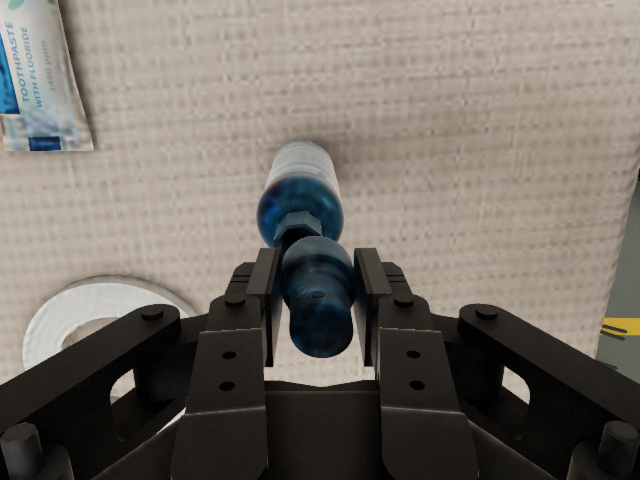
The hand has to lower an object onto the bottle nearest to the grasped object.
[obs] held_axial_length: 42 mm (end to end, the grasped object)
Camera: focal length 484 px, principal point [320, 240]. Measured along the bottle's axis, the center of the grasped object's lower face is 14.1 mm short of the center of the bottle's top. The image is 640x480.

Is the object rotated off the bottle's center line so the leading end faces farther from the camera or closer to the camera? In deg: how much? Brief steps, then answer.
If it were straight, the object would be seen about 23° from end-on
It's seen about 24° from end-on
Its back end leans 24 - 23 = 1° farther from the camera, so its leading end points closer to the camera
=> 1° closer
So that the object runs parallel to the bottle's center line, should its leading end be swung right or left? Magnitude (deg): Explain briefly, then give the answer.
Leading end at [317, 267]
30 mm back along its center line: [317, 309]
If it were straight, that would be at [318, 308]
The difference has a component of 0.9 px left
At about 3.45 px/mm, that's 0.9 / 3.45 = 0.3 mm
Its back end leans asin(0.3 / 30) = 1° that way, so its leading end points right
=> 1° left
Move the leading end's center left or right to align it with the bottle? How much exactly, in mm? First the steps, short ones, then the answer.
Leading end at [317, 267], bottle at [298, 247]
Gap along the axis ≈ 14.1 mm
Pushed straight on, it lands at [317, 252]
Its miss has a component of 18.7 px right
Scale that way ≈ 2.67 px/mm
Offset = 18.7 / 2.67 = 7.0 mm
=> 7.0 mm left
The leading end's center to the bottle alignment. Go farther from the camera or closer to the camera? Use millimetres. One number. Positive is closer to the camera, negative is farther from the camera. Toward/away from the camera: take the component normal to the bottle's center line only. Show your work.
Leading end at [317, 267], bottle at [298, 247]
Gap along the axis ≈ 14.1 mm
Pushed straight on, it lands at [317, 252]
Its miss has a component of 4.7 px farther from the camera
Scale that way ≈ 2.49 px/mm
Offset = 4.7 / 2.49 = 1.9 mm
=> 1.9
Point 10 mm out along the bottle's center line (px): [297, 257]
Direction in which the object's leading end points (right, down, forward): [-0.01, -0.35, 0.93]
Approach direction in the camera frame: [-0.01, -0.34, 0.94]
